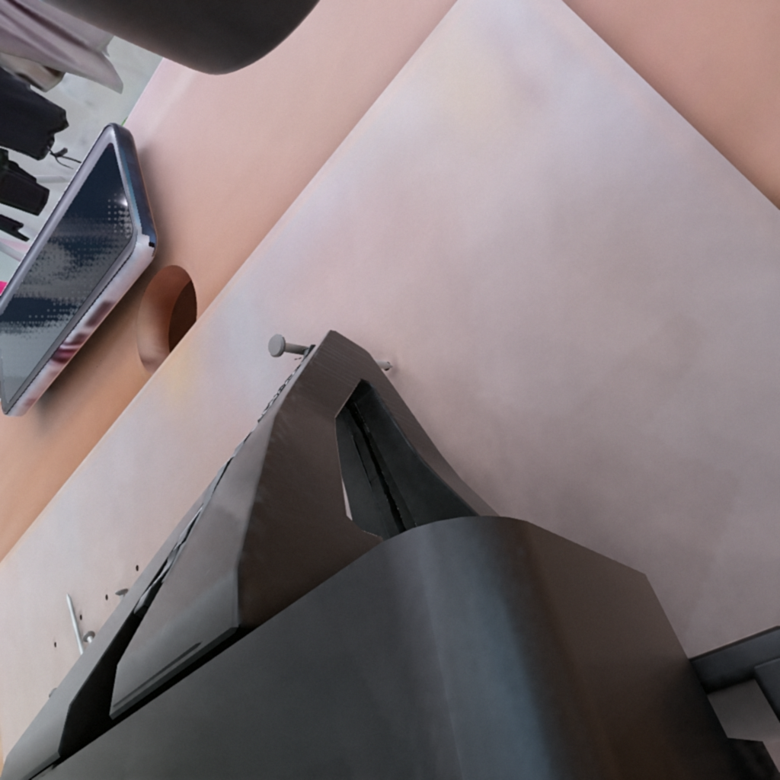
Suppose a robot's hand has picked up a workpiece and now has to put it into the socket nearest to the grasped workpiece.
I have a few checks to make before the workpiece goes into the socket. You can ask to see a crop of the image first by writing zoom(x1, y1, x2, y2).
zoom(350, 330, 450, 430)
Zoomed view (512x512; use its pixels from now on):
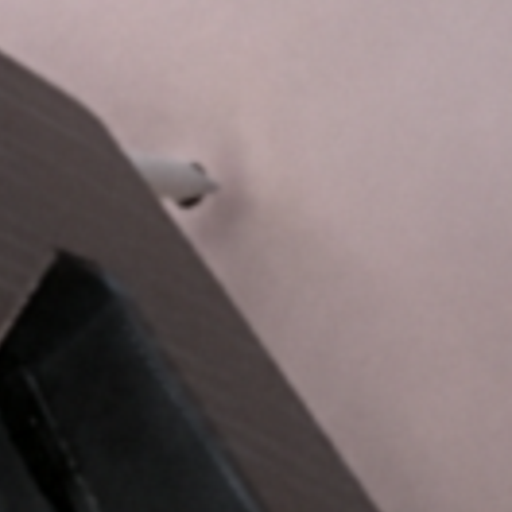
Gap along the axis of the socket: 0.5 mm
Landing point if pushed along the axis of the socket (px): [223, 188]
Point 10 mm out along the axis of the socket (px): [61, 161]
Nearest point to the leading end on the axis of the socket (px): [182, 184]
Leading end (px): [217, 187]
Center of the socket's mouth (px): [188, 185]
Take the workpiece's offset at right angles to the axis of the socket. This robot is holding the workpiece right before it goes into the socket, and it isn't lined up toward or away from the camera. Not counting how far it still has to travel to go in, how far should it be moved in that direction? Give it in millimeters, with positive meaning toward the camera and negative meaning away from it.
-2.3 mm
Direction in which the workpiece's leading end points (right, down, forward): [0.62, 0.07, 0.78]
